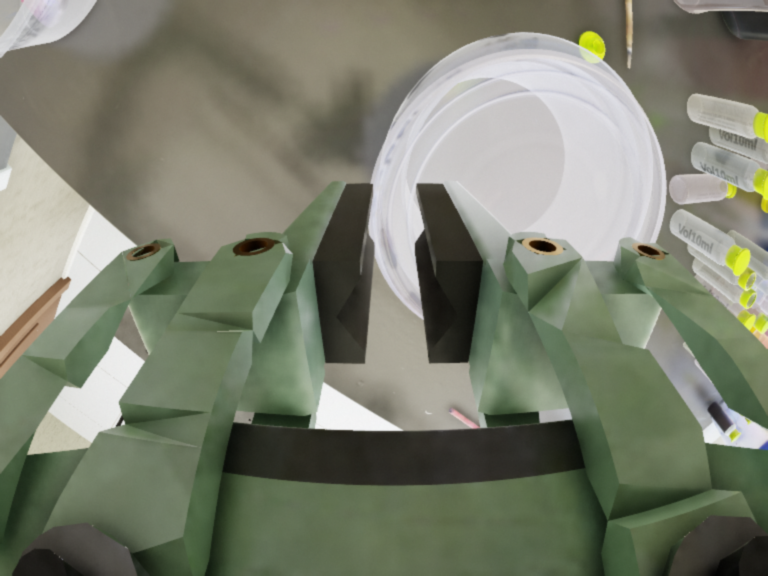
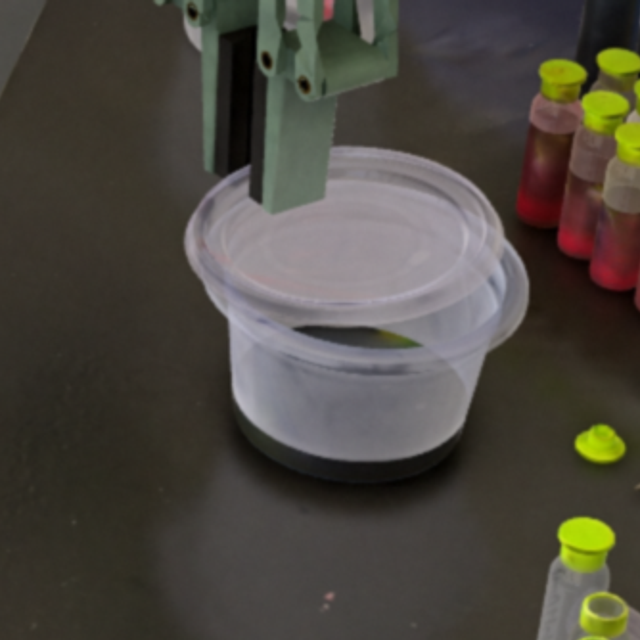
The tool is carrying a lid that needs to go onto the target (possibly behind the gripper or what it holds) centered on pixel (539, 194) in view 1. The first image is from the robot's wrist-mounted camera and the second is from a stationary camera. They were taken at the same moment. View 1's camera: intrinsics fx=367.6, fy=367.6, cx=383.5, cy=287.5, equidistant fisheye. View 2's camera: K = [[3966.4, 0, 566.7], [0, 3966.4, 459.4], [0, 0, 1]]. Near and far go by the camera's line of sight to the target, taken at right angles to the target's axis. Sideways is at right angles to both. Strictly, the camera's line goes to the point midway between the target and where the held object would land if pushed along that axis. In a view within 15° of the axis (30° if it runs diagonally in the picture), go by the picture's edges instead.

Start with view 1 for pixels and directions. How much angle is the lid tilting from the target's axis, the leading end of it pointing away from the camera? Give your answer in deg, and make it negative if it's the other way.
+1
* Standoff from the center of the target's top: 8.4 mm
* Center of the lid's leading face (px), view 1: [533, 218]
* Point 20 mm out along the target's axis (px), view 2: [373, 215]
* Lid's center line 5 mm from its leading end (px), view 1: [538, 225]
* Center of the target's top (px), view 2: [366, 267]
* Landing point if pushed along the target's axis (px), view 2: [342, 263]
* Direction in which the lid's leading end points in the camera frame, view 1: [0.00, -0.58, 0.82]
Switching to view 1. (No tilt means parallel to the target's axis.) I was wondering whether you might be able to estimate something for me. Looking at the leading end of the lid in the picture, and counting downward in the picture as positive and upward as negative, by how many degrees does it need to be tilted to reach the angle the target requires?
+6°
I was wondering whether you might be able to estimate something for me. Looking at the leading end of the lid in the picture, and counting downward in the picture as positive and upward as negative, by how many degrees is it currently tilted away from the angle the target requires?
-6°
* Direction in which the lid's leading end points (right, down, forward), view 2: [-0.02, 0.81, 0.58]
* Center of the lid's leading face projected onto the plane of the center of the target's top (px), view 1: [522, 209]
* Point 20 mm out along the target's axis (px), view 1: [570, 214]
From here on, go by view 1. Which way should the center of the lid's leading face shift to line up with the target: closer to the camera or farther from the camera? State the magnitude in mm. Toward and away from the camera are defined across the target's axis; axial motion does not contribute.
Farther, 2.2 mm
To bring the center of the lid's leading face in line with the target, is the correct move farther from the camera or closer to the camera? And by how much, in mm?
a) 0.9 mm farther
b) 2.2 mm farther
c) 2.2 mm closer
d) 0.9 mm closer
b
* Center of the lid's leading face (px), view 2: [345, 241]
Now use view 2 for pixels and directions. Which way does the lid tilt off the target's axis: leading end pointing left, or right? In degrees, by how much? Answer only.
Right, 7 degrees
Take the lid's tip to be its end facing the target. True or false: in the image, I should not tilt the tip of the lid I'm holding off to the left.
False
